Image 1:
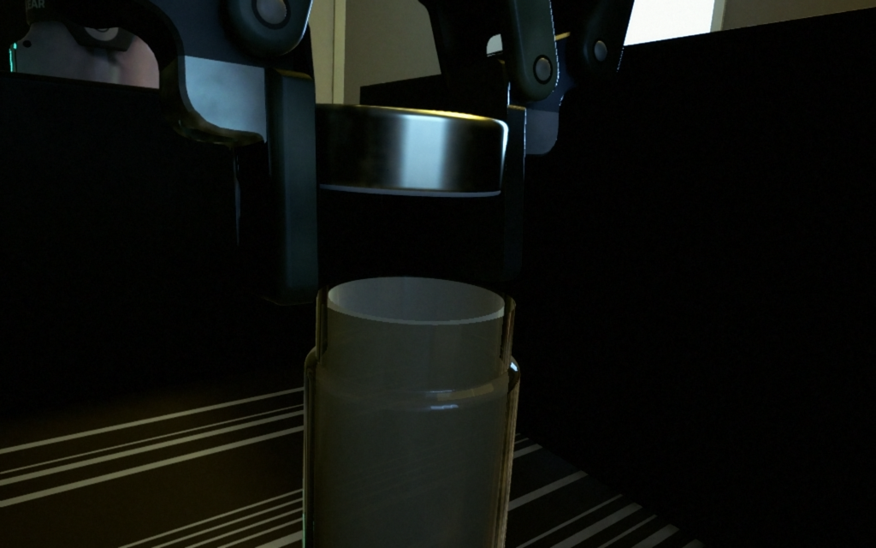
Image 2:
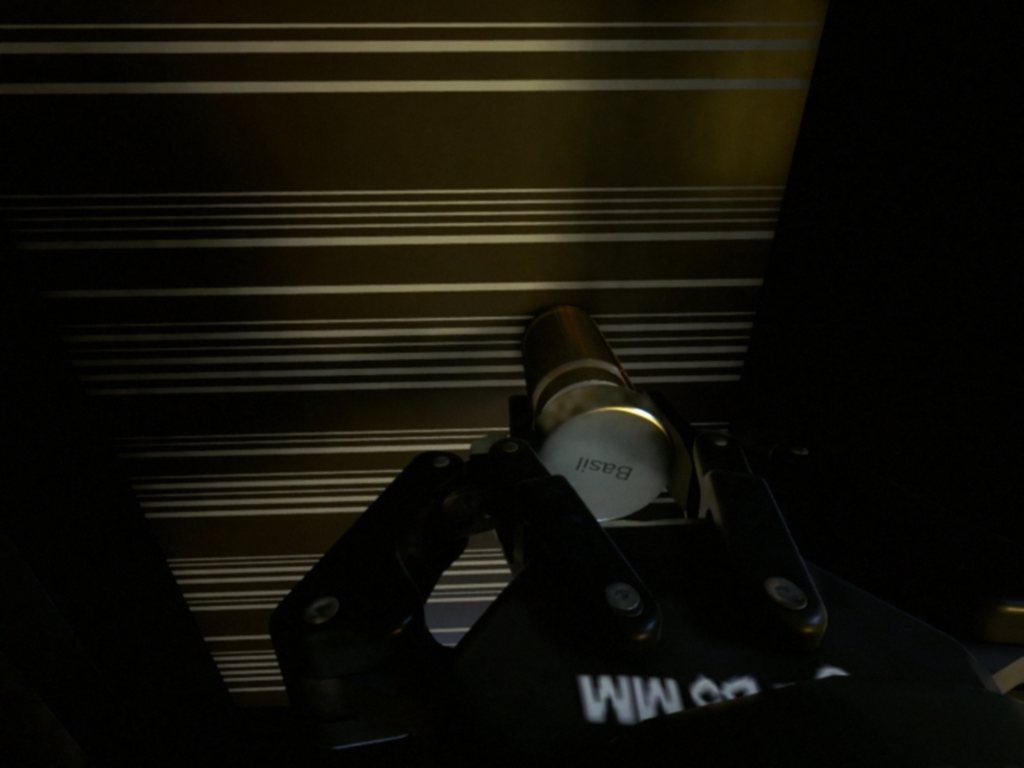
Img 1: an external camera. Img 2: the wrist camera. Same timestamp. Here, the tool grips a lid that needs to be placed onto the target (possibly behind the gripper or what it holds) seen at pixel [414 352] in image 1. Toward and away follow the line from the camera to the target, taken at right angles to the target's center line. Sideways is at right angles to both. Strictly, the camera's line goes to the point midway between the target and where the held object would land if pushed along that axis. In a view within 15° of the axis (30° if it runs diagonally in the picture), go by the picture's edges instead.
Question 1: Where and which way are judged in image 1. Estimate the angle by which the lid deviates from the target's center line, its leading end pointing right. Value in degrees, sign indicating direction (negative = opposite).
-0.4
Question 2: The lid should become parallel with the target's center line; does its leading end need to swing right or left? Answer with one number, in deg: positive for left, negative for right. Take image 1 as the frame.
-0.4
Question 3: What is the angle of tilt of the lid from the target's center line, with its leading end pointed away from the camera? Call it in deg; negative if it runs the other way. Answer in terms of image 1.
1.1
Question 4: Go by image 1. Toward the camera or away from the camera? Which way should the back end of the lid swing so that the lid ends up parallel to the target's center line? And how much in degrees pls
away, 1.1 degrees
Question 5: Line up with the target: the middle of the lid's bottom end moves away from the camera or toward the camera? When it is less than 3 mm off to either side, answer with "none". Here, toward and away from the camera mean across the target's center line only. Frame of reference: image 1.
toward
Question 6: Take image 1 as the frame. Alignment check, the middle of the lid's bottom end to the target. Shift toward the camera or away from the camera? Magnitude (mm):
toward, 4.7 mm
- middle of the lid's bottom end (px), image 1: (391, 185)
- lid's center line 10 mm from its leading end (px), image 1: (393, 134)
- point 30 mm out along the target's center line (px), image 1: (421, 206)
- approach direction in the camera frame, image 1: [-0.06, 0.98, 0.20]
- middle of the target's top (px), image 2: (584, 411)
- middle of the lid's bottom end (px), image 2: (595, 442)
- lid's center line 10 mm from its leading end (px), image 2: (601, 461)
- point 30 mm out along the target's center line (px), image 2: (599, 454)
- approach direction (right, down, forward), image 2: [-0.03, -0.45, 0.89]
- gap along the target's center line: 33.4 mm
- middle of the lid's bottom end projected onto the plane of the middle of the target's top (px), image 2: (578, 395)
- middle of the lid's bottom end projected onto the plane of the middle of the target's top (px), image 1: (384, 343)
